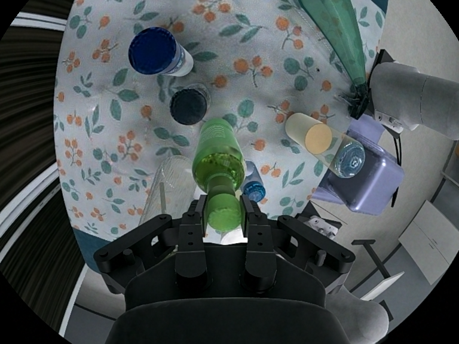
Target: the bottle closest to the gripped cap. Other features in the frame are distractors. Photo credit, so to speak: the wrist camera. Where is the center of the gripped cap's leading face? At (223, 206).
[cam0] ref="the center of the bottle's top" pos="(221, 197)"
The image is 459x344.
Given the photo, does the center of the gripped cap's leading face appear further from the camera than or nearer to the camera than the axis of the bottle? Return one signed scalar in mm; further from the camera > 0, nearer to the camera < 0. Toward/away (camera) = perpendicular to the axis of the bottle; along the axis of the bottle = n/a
+4.7

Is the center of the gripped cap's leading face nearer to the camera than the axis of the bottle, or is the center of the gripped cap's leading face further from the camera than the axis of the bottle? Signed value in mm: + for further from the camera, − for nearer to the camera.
+4.7

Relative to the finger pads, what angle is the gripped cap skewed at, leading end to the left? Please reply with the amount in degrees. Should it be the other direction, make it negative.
+2

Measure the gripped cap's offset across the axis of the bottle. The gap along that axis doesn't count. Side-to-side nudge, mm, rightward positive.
-1.5 mm

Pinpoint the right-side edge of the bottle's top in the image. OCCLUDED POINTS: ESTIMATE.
(235, 195)

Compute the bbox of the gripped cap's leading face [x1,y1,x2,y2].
[207, 193, 240, 218]

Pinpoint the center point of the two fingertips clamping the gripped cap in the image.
(224, 207)

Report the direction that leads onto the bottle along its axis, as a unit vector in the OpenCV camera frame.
[-0.08, -0.48, 0.87]

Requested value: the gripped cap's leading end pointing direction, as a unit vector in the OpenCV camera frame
[-0.06, -0.50, 0.87]

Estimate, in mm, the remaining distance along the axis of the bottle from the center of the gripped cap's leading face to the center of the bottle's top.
8.0 mm

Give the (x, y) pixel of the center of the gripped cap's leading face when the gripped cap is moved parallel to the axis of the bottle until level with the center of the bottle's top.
(223, 201)

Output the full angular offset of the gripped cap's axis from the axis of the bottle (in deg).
1°
